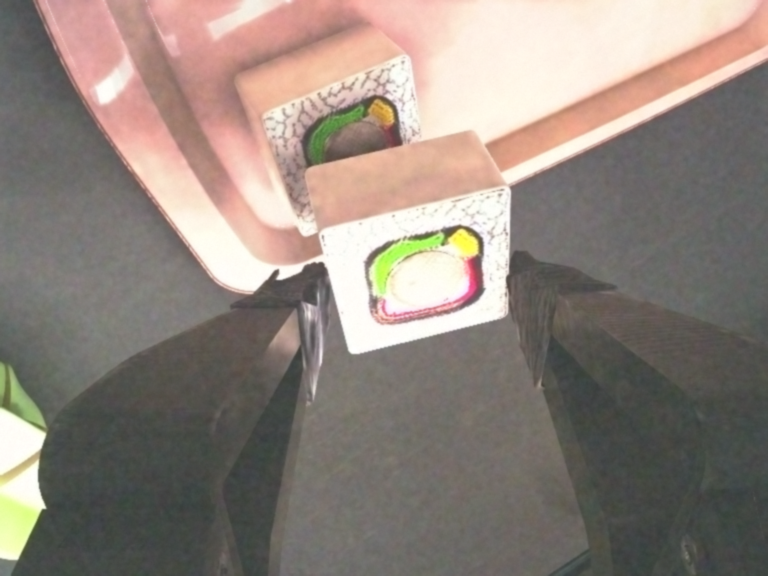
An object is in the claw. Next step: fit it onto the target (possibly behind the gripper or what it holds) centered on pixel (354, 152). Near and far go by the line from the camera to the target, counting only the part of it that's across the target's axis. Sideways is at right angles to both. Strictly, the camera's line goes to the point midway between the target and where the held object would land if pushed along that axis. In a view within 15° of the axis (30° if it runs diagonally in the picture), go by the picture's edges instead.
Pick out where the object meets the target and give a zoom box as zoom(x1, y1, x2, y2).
zoom(90, 0, 490, 400)
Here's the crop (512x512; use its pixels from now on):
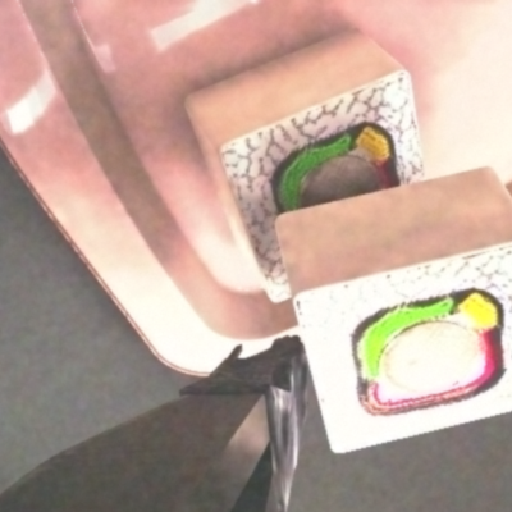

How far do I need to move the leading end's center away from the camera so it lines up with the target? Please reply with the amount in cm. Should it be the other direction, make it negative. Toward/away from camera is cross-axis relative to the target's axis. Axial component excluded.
-0.65

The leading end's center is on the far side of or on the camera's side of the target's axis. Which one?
far side

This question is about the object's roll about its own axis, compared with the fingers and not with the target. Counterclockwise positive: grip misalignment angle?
+6°

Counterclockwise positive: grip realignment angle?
-6°

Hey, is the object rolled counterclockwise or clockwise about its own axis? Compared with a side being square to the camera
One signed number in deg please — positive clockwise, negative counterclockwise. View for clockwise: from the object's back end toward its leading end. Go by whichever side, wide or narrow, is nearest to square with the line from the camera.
10

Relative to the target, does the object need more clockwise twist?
No.

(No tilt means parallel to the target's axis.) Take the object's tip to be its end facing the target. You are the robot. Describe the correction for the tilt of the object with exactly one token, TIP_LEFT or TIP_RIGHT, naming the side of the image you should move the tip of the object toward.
TIP_LEFT

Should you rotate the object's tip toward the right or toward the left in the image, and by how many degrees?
Toward the left, 12°

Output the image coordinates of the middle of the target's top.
(338, 195)

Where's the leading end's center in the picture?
(396, 276)

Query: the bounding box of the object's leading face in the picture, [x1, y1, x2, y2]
[271, 161, 498, 373]

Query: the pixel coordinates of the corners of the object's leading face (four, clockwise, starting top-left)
(271, 212), (494, 161), (498, 328), (312, 373)

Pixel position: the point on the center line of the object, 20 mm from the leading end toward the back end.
(425, 352)

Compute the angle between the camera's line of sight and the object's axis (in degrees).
41 degrees

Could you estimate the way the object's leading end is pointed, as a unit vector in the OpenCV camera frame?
[-0.21, -0.69, 0.69]

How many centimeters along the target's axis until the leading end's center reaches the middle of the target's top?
1.92 cm

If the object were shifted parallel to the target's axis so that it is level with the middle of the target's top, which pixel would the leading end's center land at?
(350, 220)

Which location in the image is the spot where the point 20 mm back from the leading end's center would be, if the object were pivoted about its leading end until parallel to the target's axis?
(452, 344)
